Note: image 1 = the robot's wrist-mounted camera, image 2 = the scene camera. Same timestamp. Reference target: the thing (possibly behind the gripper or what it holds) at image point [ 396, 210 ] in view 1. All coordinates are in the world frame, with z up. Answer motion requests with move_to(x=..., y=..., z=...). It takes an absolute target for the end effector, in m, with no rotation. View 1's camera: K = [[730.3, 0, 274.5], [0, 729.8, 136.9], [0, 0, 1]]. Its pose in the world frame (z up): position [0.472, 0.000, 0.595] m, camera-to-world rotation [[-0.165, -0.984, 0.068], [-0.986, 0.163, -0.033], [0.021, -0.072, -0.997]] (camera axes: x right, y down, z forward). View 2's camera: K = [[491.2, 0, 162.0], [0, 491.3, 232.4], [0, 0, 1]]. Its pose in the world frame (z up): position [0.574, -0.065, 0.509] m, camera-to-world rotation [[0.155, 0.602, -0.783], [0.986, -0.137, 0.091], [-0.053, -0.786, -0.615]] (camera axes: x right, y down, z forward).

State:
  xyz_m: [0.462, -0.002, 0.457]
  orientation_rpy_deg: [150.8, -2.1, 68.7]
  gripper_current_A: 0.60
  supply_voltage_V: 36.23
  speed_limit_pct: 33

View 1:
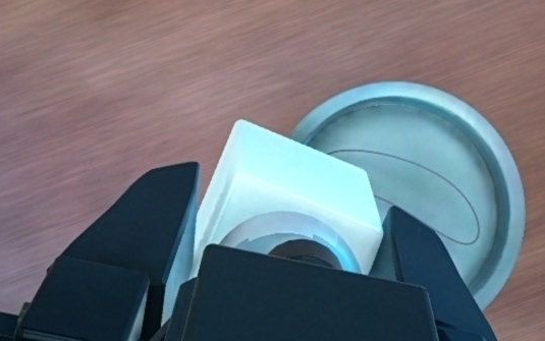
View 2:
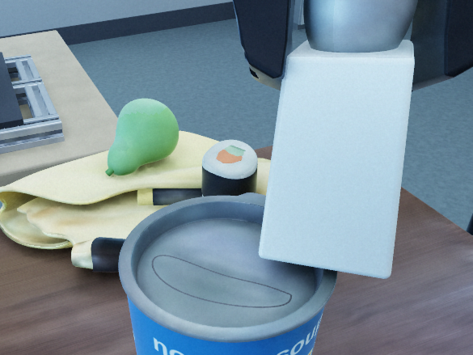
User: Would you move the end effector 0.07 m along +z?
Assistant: move_to(x=0.462, y=-0.002, z=0.527)
